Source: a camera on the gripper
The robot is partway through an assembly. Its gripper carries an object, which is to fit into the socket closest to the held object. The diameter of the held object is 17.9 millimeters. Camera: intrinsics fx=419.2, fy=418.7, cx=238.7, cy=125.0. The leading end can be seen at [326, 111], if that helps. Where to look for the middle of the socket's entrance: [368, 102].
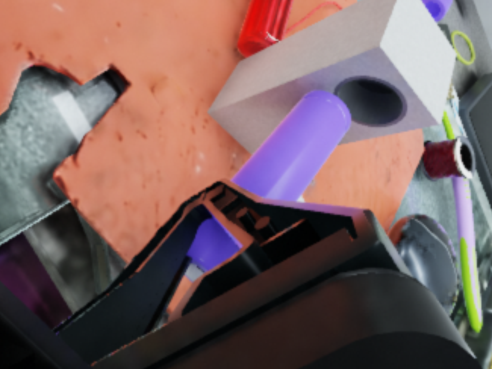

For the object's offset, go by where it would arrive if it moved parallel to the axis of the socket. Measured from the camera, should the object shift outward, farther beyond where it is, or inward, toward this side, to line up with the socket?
Inward

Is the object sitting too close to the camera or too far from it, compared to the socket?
Too far

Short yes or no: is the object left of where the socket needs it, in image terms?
Yes

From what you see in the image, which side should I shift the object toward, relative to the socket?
The right

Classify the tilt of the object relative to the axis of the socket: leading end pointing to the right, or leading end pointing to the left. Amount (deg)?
Right, 11 degrees

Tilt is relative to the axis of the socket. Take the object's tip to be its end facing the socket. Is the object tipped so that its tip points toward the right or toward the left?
Its tip points toward the right.

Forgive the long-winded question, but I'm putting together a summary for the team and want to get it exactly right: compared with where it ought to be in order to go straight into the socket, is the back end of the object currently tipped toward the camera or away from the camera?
Toward

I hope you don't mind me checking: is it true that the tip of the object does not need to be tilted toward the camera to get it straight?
No
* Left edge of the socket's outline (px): [338, 92]
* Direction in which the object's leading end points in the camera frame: [0.58, -0.60, 0.55]
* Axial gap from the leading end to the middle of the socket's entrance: 0.0043 m
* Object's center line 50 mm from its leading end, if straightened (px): [269, 246]
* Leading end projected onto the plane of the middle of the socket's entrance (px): [330, 102]
